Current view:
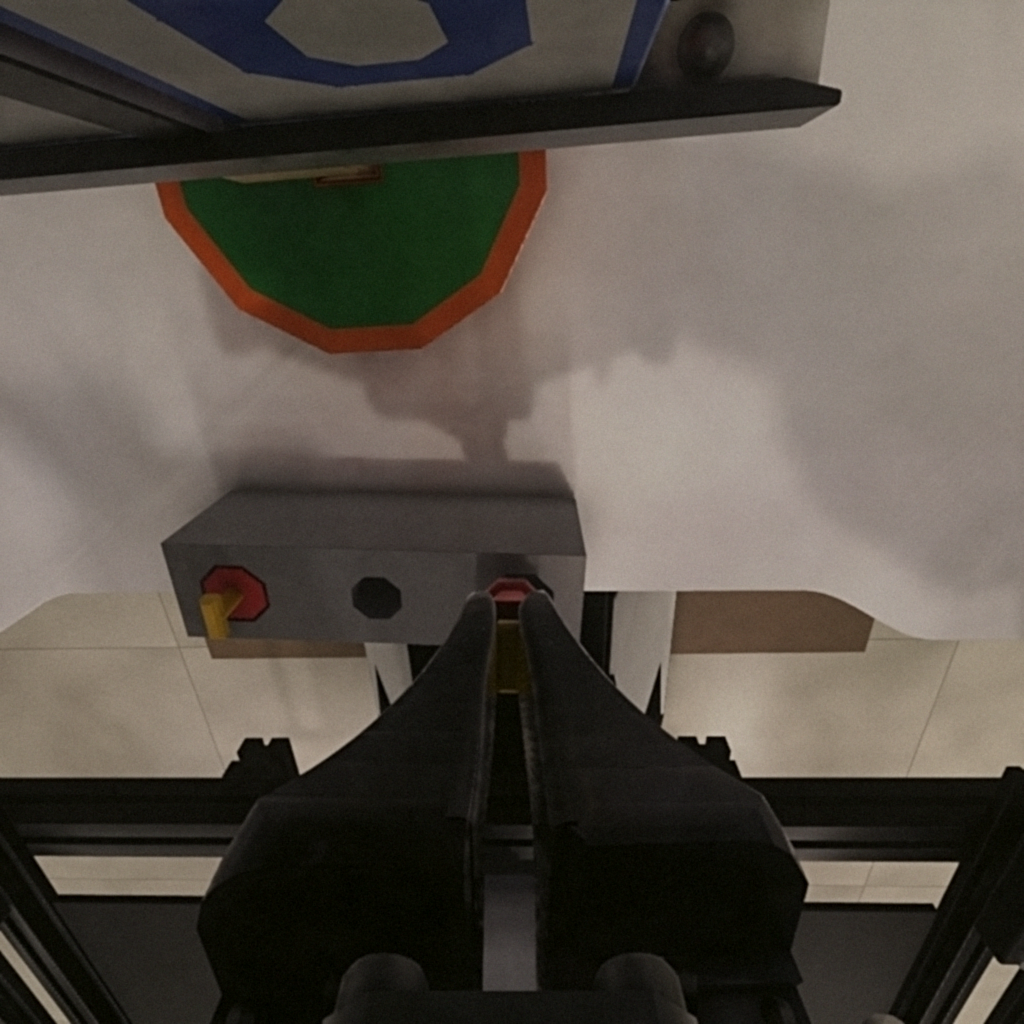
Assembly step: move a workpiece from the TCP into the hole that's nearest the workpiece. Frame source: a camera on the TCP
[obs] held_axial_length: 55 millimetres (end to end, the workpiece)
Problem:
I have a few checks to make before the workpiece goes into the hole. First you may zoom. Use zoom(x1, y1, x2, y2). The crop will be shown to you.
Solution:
zoom(370, 500, 740, 870)
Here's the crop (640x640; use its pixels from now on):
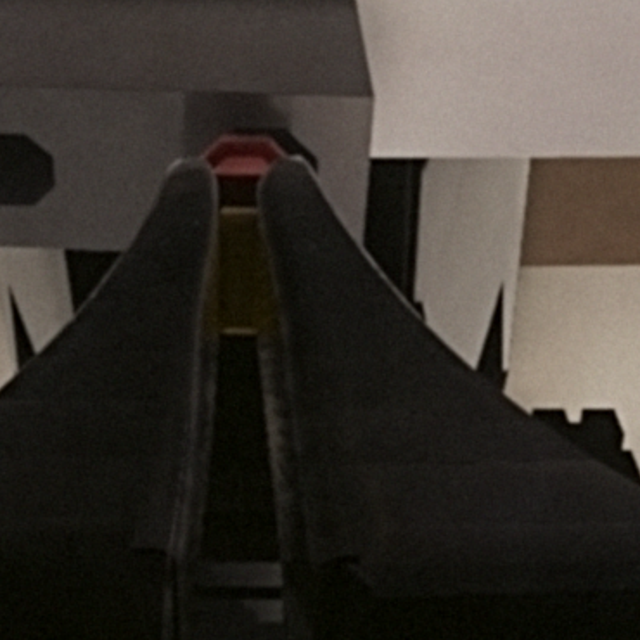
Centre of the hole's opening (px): (259, 178)
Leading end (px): (244, 187)
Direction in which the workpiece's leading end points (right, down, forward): [0.01, -0.01, 1.00]
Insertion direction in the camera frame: [0.03, -0.42, 0.91]
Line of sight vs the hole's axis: 34.4°
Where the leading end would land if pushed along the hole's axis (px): (245, 167)
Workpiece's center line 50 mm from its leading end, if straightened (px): (232, 414)
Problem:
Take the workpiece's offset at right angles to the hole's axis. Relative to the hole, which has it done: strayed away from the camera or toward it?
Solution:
toward
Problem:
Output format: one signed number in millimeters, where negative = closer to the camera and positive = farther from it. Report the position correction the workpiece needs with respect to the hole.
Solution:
2.1
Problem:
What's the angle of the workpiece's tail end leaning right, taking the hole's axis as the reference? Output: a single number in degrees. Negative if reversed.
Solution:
0.3
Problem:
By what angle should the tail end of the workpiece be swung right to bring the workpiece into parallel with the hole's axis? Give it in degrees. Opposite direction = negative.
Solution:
-0.3
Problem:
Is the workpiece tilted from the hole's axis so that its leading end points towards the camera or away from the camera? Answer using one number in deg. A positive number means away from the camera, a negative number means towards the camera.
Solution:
24.1
